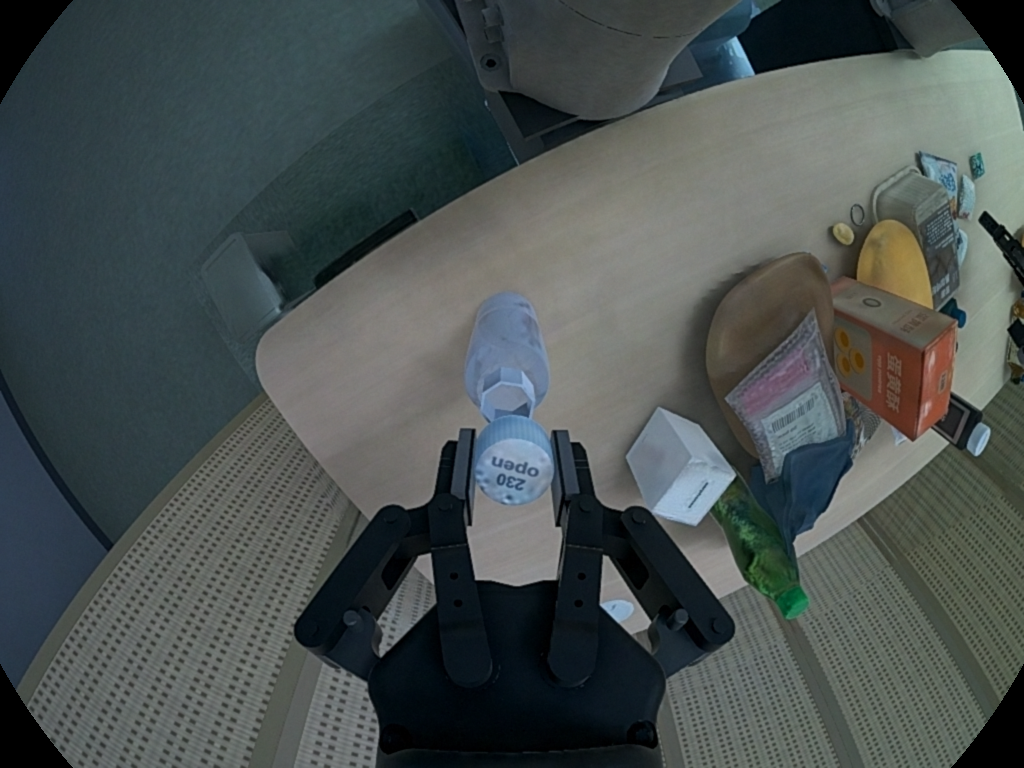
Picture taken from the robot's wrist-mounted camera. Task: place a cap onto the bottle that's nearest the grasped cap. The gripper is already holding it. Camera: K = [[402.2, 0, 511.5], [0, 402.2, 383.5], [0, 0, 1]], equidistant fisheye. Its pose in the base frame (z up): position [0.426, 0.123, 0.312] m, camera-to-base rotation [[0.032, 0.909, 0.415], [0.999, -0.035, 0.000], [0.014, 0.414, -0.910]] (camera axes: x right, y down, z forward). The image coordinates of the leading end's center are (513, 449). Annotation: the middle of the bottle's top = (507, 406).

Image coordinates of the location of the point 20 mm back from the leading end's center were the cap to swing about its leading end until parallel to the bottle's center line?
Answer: (513, 476)
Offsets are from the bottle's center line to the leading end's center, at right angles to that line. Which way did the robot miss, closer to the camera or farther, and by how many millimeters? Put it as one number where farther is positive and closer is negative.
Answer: +7.7 mm
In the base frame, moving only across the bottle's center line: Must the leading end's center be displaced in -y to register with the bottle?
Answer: Yes
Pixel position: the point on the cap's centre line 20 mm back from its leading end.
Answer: (514, 471)
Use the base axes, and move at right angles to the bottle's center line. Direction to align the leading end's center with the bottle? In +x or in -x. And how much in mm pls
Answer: -x, 7.7 mm
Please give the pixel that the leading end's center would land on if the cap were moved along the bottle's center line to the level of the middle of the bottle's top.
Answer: (512, 419)
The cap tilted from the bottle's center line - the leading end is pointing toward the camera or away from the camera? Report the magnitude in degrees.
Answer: Away, 7°
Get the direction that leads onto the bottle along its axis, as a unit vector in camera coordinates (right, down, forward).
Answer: [-0.01, -0.41, 0.91]
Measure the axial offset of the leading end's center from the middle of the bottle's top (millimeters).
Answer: 26.8 mm
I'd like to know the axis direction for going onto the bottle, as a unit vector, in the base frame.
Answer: [0.00, 0.00, -1.00]
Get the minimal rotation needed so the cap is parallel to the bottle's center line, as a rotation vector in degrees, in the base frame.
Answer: [1, 7, 0]
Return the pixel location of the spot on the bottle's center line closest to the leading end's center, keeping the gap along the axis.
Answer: (507, 434)
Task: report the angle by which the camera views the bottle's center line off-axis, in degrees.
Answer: 28°
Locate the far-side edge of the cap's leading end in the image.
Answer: (513, 481)
